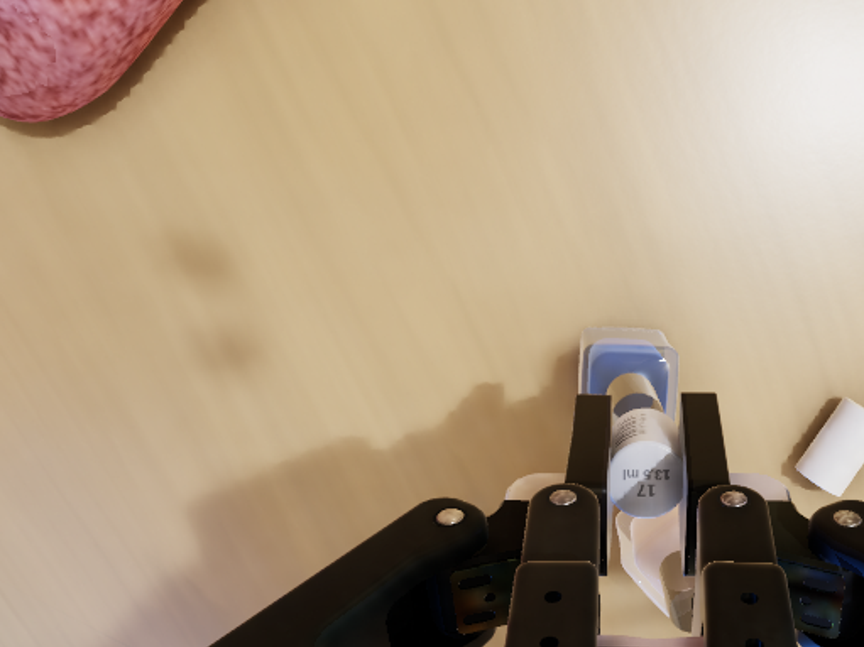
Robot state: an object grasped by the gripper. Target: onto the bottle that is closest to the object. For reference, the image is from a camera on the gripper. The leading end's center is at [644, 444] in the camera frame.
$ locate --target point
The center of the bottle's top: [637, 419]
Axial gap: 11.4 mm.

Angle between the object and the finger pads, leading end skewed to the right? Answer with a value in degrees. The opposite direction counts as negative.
0
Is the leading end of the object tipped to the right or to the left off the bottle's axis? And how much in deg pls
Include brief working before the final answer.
Leading end at [644, 444]
20 mm back along its center line: [645, 469]
If it were straight, that would be at [652, 469]
The difference has a component of 6.8 px to the left
At about 4.79 px/mm, that's 6.8 / 4.79 = 1.4 mm
Its back end leans asin(1.4 / 20) = 4° that way, so its leading end points to the right
=> right, 4°
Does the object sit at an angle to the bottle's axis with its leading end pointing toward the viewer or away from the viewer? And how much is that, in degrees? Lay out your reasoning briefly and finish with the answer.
Leading end at [644, 444]
20 mm back along its center line: [645, 469]
If it were straight, that would be at [652, 469]
The difference has a component of 2.1 px toward the viewer
At about 4.55 px/mm, that's 2.1 / 4.55 = 0.5 mm
Its back end leans asin(0.5 / 20) = 1° that way, so its leading end points away from the viewer
=> away, 1°
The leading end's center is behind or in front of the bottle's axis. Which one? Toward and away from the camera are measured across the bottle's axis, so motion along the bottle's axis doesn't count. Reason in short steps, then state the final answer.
Leading end at [644, 444], bottle at [637, 419]
Gap along the axis ≈ 11.4 mm
Pushed straight on, it lands at [640, 431]
Its miss has a component of 12.7 px away from the viewer
Scale that way ≈ 3.96 px/mm
Offset = 12.7 / 3.96 = 3.2 mm
=> behind
